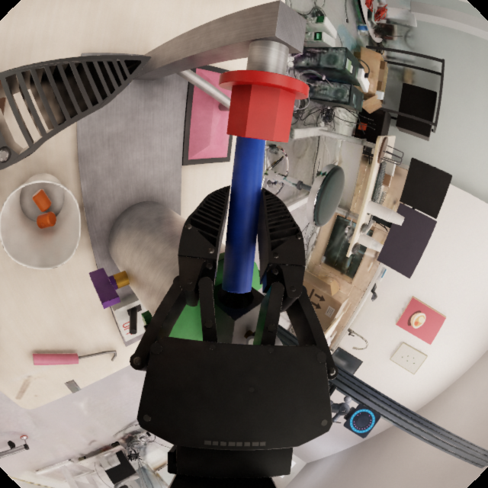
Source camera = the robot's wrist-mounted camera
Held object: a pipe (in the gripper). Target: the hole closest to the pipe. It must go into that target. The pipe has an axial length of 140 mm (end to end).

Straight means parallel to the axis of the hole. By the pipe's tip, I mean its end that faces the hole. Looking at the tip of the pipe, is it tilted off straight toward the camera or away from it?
Toward

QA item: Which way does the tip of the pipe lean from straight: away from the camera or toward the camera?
The tip leans 26° toward the camera.

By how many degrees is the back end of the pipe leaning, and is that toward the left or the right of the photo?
3°, toward the left.

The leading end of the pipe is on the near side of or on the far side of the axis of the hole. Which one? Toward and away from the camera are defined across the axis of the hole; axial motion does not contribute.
Near side
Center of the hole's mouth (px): [235, 295]
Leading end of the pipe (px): [236, 289]
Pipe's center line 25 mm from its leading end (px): [239, 257]
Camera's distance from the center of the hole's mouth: 18.6 cm
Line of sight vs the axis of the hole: 46°
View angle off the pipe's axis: 74°
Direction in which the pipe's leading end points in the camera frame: [-0.10, 0.99, 0.07]
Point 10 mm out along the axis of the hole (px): [236, 286]
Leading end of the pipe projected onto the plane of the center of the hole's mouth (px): [234, 299]
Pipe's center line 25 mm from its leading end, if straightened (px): [239, 262]
